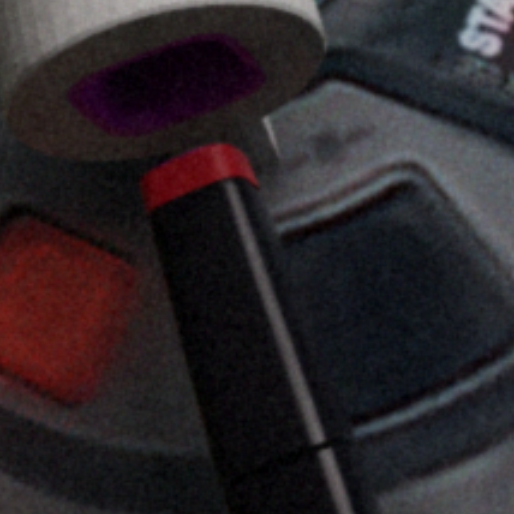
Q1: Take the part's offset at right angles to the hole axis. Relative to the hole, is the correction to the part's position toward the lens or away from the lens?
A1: Toward the lens
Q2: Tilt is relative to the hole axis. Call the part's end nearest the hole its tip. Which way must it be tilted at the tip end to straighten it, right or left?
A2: right
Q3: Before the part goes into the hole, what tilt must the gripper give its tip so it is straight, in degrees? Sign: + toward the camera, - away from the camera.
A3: -4.1°
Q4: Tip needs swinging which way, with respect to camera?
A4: Away from the camera.
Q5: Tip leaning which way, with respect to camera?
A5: Toward the camera.
